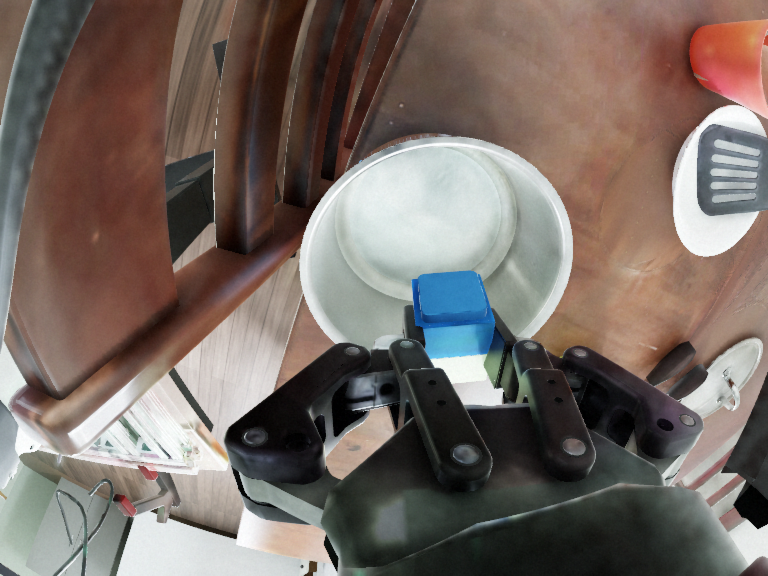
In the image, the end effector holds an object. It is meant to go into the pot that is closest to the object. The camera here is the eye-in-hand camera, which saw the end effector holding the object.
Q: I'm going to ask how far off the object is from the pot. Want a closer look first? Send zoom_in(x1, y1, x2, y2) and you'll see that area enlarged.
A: zoom_in(220, 0, 660, 440)
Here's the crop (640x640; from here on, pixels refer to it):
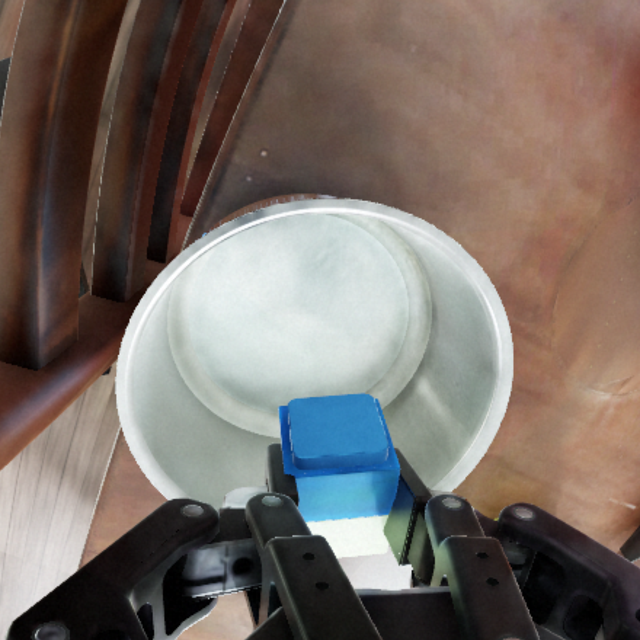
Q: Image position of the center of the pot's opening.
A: (323, 406)
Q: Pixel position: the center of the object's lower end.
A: (328, 447)
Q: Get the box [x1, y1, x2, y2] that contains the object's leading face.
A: [278, 398, 378, 490]
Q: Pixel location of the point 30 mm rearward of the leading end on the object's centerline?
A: (340, 514)
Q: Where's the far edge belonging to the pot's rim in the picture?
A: (353, 536)
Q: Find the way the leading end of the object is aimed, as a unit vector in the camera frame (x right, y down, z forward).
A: [0.00, -0.63, 0.78]
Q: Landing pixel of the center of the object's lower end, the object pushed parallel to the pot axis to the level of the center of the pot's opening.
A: (318, 408)
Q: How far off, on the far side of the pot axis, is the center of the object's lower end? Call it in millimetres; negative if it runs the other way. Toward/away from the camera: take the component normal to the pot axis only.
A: +0.2
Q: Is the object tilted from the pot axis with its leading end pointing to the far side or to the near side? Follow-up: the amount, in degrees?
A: Near side, 5°
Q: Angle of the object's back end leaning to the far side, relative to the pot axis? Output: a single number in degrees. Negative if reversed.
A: +5
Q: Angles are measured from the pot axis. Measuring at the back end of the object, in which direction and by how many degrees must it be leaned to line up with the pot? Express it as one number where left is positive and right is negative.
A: -2°
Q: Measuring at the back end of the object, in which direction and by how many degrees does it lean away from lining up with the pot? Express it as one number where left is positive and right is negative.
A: +2°
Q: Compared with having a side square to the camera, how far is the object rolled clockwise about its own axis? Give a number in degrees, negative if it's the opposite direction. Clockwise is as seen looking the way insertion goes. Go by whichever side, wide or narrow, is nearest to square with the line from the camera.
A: +8
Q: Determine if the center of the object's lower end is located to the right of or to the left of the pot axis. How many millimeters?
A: Left, 1.7 mm
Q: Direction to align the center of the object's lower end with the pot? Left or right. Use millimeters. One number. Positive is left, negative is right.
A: -1.7
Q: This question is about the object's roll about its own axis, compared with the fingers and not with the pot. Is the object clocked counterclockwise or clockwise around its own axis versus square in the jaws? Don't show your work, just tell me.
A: Counterclockwise
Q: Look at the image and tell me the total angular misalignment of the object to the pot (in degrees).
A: 5°
